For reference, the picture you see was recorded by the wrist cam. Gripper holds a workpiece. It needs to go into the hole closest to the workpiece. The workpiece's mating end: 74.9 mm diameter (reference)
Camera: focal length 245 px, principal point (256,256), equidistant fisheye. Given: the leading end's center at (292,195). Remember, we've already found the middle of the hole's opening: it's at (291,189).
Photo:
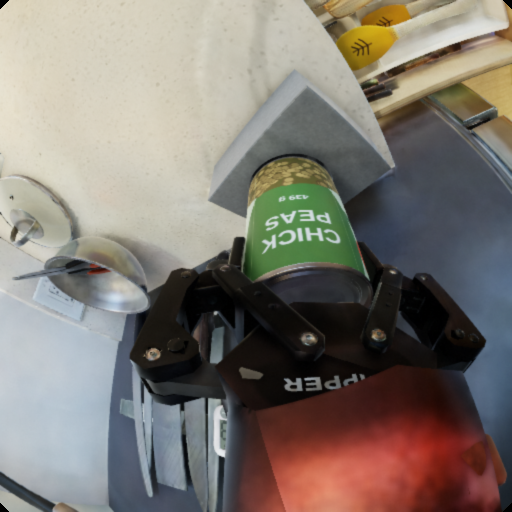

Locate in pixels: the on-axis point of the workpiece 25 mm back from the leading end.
(294,212)
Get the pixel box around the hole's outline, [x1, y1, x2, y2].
[248, 153, 333, 218]
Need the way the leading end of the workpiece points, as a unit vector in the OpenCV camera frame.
[0.02, -0.74, 0.67]
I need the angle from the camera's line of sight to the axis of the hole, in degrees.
41
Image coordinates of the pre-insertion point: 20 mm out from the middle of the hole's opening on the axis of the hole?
(294,205)
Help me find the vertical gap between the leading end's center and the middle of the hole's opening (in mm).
7
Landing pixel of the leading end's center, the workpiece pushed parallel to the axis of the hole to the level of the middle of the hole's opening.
(291,189)
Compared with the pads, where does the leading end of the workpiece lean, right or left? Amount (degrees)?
1 deg right
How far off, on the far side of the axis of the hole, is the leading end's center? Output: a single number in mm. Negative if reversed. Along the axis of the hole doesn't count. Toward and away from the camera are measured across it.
0
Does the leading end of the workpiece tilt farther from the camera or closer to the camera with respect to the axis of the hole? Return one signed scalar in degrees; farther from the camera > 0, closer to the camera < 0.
8
